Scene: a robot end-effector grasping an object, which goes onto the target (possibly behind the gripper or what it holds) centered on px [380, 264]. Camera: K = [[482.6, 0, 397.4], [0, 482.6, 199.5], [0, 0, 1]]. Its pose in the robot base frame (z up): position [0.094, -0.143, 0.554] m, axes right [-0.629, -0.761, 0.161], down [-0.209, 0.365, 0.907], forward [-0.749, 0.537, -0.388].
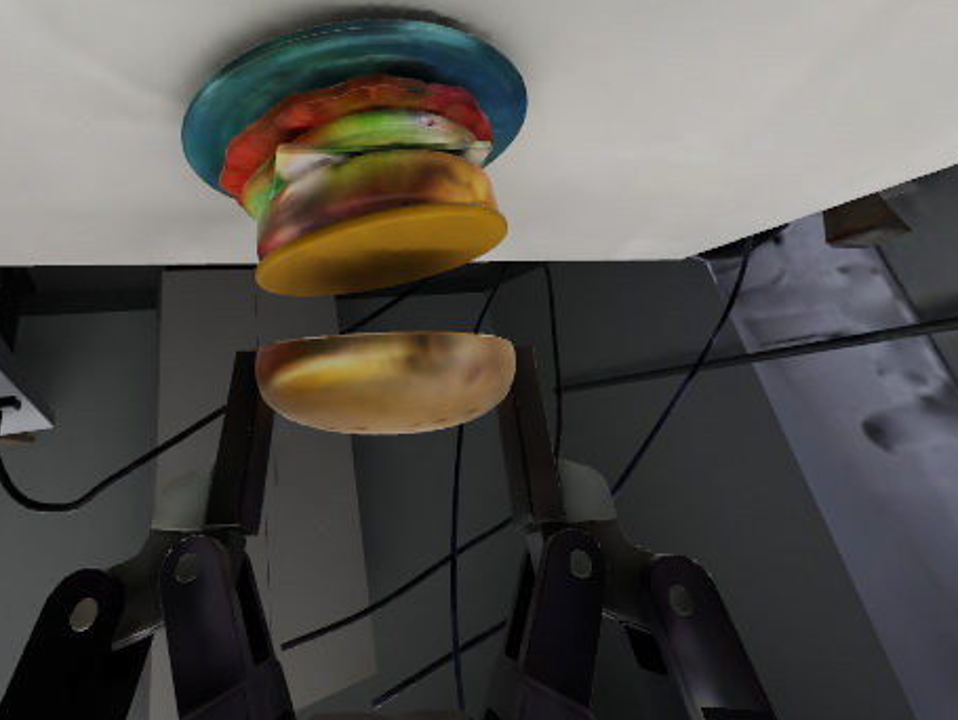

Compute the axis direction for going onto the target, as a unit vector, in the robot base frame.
[0.00, 0.00, -1.00]
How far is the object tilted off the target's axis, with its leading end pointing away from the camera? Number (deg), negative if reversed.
-1.6
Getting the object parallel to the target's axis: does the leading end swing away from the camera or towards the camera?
Away
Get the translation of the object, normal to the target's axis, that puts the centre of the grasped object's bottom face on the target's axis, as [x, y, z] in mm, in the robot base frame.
[4.4, -5.8, 0.0]
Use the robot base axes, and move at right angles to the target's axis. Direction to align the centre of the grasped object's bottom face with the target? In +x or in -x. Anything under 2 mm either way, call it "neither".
+x
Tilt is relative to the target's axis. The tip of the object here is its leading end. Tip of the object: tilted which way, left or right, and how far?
7.8° to the right
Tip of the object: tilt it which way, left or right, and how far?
7.8° to the left
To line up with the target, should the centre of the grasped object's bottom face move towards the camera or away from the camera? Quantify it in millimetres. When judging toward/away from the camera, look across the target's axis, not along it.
Towards, 7.1 mm
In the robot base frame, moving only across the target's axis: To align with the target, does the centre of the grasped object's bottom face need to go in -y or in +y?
-y
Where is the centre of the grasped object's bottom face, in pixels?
(386, 345)
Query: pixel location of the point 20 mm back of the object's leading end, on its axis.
(388, 425)
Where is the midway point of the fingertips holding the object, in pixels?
(385, 342)
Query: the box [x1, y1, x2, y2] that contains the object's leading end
[259, 330, 511, 354]
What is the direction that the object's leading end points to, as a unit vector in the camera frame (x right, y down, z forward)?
[-0.03, -0.93, 0.37]
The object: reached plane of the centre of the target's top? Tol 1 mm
No
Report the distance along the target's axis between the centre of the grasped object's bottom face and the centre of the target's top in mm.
20.6 mm
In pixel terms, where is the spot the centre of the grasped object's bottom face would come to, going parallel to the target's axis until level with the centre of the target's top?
(376, 272)
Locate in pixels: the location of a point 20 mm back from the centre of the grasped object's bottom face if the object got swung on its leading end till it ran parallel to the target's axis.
(398, 424)
